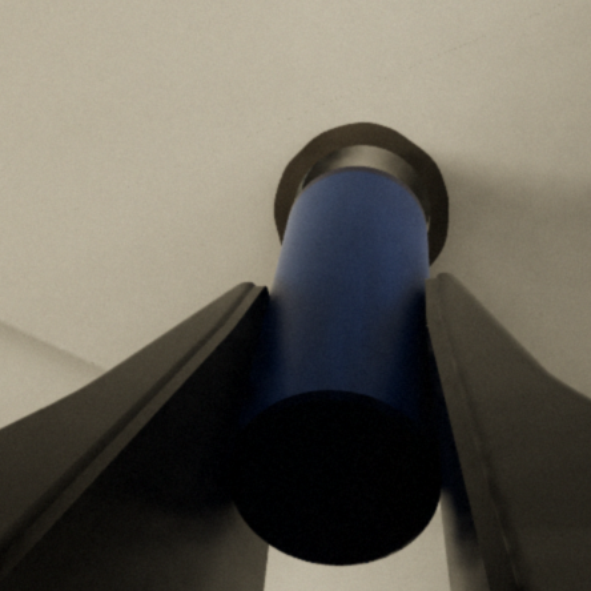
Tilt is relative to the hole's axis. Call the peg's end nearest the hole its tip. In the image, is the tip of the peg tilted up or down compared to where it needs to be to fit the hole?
up

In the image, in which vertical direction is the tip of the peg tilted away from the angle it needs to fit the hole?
Up

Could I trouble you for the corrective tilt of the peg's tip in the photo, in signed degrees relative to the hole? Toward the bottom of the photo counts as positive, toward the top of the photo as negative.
+13.6°
